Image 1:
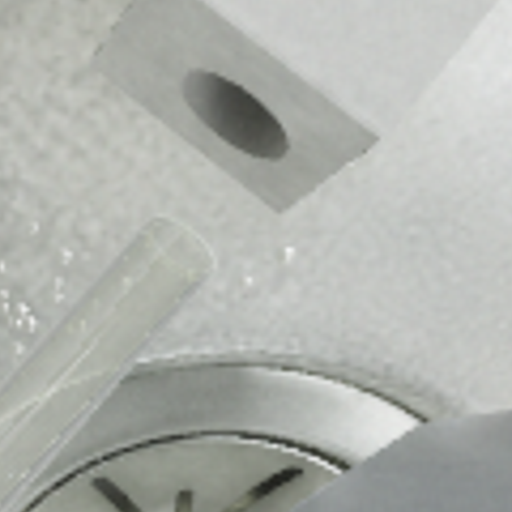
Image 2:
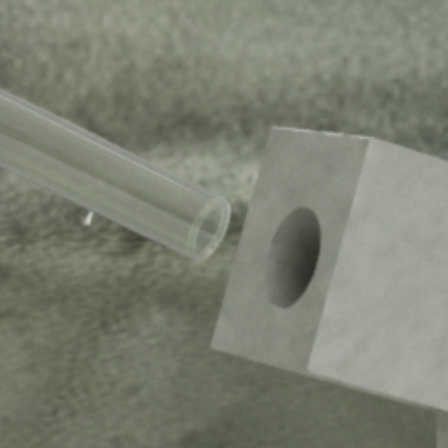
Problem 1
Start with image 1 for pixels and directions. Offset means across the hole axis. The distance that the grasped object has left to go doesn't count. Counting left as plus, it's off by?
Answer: -5.0 mm

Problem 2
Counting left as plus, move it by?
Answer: 5.0 mm

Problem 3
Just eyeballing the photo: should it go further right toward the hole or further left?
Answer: It should go further left.

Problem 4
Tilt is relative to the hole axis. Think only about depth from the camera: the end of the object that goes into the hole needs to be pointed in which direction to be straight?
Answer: Toward the camera
